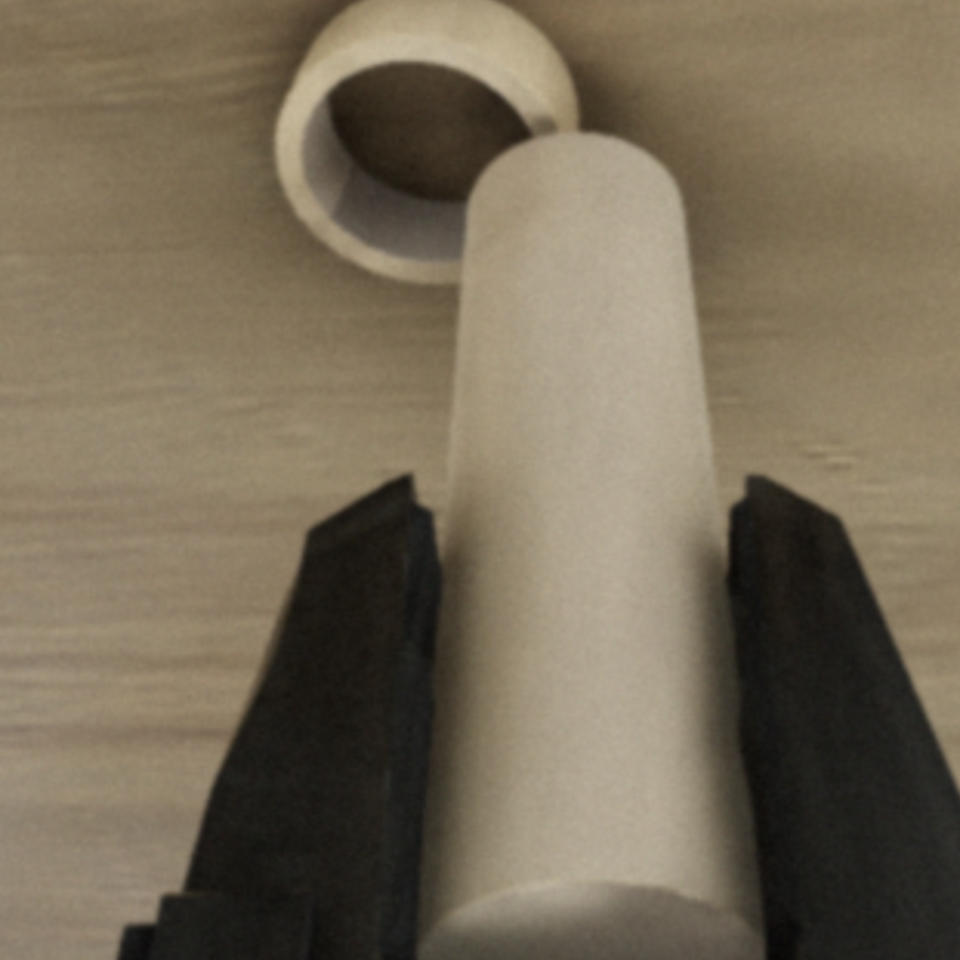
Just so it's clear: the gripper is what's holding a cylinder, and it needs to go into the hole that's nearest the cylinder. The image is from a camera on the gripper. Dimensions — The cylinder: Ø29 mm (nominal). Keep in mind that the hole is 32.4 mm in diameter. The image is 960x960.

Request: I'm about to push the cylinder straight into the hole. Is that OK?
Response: Not yet. Swing the cylinder's back end 7° left and 3° closer to the camera, pivoting on its leading end. Move the cylinder 22.0 mm left. Then slide it straight in.
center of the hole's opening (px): (420, 165)
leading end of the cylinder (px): (575, 216)
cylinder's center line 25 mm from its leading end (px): (578, 357)
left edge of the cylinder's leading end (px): (468, 200)
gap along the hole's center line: 2.5 mm
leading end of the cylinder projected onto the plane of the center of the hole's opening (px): (576, 205)
